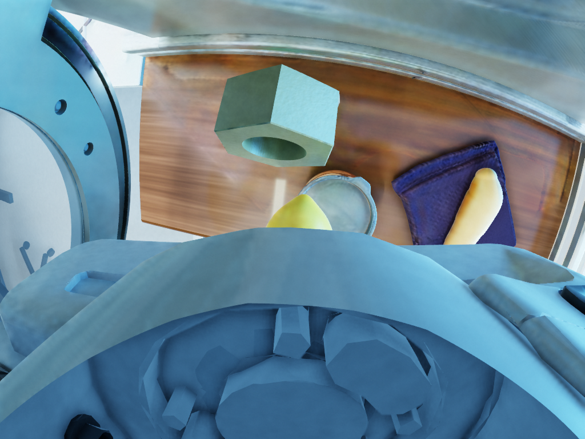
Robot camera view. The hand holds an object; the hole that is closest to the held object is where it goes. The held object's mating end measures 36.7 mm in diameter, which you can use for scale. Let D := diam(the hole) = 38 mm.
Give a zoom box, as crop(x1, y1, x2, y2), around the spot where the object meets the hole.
crop(210, 90, 430, 310)
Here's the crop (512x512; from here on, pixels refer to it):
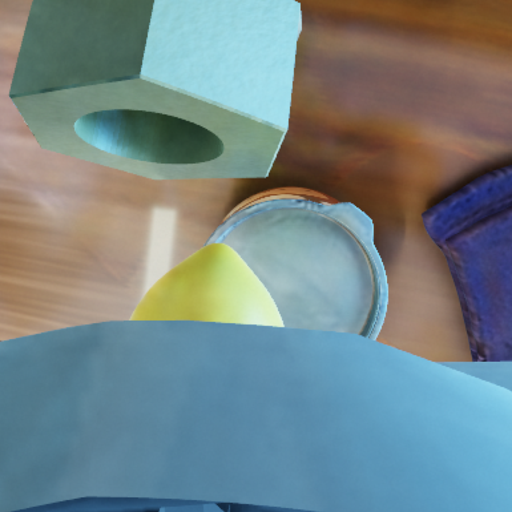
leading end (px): [220, 243]
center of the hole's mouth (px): [148, 139]
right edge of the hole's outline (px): [224, 150]
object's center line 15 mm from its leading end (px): [211, 304]
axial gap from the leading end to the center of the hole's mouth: 23.9 mm
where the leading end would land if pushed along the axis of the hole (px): [232, 150]
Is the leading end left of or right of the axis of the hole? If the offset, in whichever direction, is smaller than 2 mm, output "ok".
right
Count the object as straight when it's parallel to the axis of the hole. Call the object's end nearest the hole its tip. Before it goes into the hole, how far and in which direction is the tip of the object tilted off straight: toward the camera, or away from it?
2° toward the camera
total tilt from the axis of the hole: 2°
